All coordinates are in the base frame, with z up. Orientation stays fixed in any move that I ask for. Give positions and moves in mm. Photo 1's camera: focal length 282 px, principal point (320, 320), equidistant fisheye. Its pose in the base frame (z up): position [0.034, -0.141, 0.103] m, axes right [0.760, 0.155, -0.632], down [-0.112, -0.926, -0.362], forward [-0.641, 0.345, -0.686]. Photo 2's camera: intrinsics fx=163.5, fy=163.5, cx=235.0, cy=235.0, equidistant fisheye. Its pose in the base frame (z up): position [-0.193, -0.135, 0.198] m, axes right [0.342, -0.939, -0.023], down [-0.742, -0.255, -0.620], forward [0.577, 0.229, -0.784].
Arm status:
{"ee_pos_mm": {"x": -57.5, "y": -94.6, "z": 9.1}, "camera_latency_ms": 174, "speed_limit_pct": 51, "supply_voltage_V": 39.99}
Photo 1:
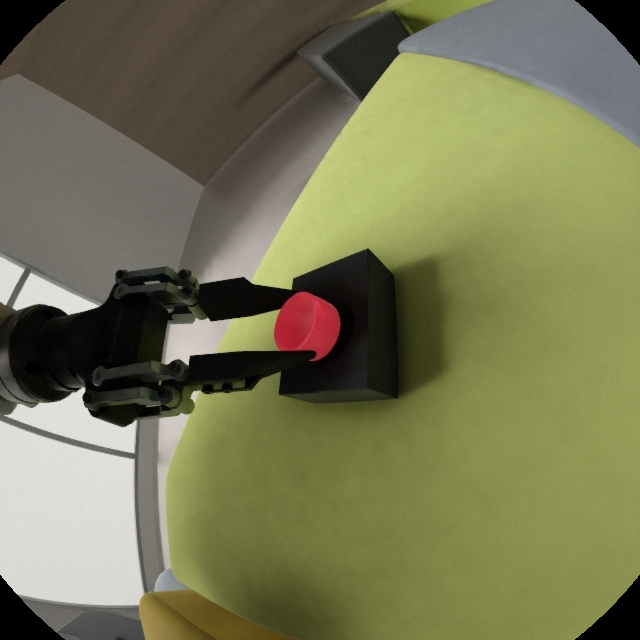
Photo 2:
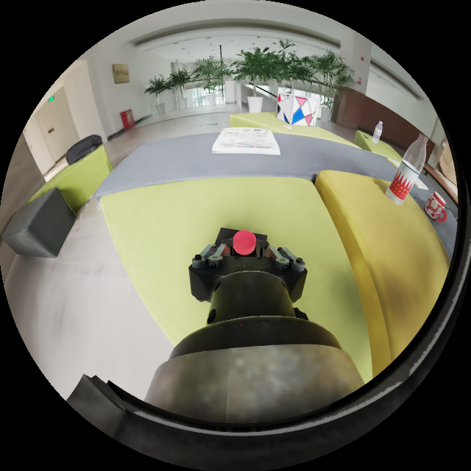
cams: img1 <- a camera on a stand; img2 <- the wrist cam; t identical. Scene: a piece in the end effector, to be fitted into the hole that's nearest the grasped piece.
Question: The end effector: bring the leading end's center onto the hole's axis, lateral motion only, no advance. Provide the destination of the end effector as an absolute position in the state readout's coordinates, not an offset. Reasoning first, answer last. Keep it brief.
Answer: Now at {"x": -57.5, "y": -94.6, "z": 9.1}
Move by {"x": 2.8, "y": 1.5, "z": 0.0}
x: -57.5 + 2.8 = -54.7
y: -94.6 + 1.5 = -93.1
z: 9.1 + 0.0 = 9.1
Final answer: {"x": -54.7, "y": -93.1, "z": 9.1}
